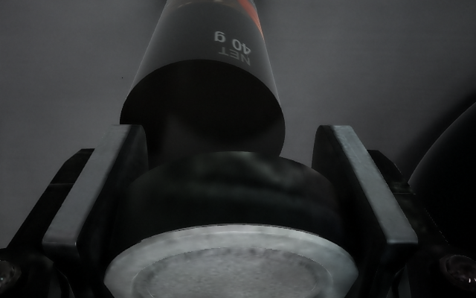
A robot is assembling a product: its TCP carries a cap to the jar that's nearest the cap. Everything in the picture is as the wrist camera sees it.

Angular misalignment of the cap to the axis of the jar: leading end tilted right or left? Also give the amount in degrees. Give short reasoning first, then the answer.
Leading end at (230, 222)
10 mm back along its center line: (231, 275)
If it were straight, that would be at (231, 268)
The difference has a component of 0.6 px right
At about 6.05 px/mm, that's 0.6 / 6.05 = 0.1 mm
Its rear end leans asin(0.1 / 10) = 1° that way, so its leading end points left
=> 1 degree left
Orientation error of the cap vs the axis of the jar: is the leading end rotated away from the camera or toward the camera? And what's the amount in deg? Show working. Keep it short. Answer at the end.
Leading end at (230, 222)
10 mm back along its center line: (231, 275)
If it were straight, that would be at (231, 268)
The difference has a component of 8.2 px away from the camera
At about 3.71 px/mm, that's 8.2 / 3.71 = 2.2 mm
Its rear end leans asin(2.2 / 10) = 13° that way, so its leading end points toward the camera
=> 13 degrees toward
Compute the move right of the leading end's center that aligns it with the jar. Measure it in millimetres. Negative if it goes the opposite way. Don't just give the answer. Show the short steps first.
Leading end at (230, 222), jar at (203, 136)
Gap along the axis ≈ 28.4 mm
Pushed straight on, it lands at (228, 135)
Its miss has a component of 24.8 px right
Scale that way ≈ 4.08 px/mm
Offset = 24.8 / 4.08 = 6.1 mm
=> -6.1
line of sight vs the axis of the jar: 35 degrees
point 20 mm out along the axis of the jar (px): (199, 193)
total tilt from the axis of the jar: 13 degrees
